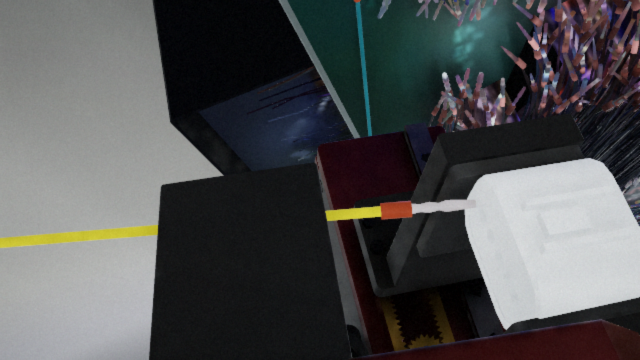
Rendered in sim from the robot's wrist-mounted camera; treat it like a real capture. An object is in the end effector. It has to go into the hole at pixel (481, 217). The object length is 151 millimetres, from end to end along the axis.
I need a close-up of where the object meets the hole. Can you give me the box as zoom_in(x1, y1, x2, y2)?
zoom_in(340, 130, 520, 310)
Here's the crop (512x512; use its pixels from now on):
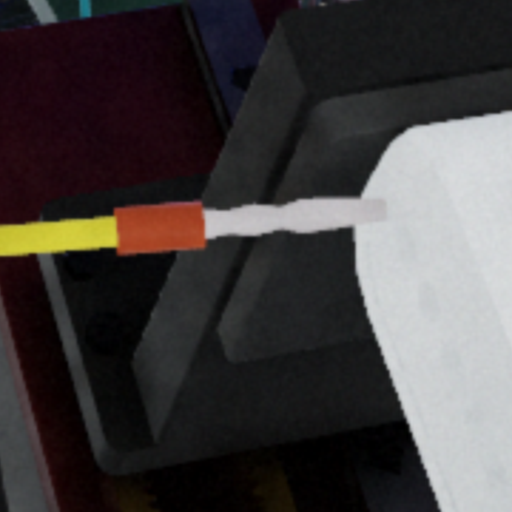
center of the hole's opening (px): (403, 248)
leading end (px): (385, 209)
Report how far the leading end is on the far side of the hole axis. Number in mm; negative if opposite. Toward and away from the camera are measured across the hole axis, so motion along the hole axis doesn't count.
-2
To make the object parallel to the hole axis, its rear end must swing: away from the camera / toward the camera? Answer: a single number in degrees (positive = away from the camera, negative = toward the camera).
-11.9
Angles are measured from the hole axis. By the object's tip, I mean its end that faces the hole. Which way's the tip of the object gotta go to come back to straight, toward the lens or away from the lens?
Away
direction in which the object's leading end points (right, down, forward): [1.00, -0.08, -0.03]
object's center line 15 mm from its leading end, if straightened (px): (167, 246)
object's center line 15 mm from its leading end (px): (156, 228)
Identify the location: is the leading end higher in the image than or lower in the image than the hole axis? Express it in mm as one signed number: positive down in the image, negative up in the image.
-3
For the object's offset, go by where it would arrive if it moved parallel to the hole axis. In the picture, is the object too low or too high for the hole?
It's too high in the picture.
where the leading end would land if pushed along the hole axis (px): (405, 205)
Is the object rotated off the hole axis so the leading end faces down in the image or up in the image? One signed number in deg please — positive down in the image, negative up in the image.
5.0
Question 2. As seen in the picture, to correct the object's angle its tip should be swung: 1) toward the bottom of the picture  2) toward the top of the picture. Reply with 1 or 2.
2
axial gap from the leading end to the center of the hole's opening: 1 mm
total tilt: 12.9 deg
